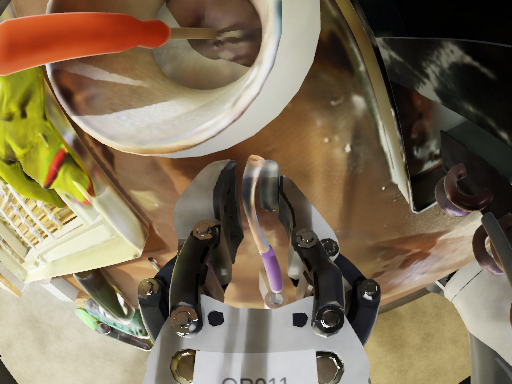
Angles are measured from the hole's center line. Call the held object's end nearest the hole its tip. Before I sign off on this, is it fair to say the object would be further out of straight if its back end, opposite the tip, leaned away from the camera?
No
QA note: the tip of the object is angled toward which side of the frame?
Right
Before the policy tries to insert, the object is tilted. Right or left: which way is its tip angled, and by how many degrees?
Right, 8 degrees
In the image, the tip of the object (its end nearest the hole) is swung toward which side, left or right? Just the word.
right
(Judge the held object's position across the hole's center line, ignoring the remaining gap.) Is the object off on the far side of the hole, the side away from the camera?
Yes
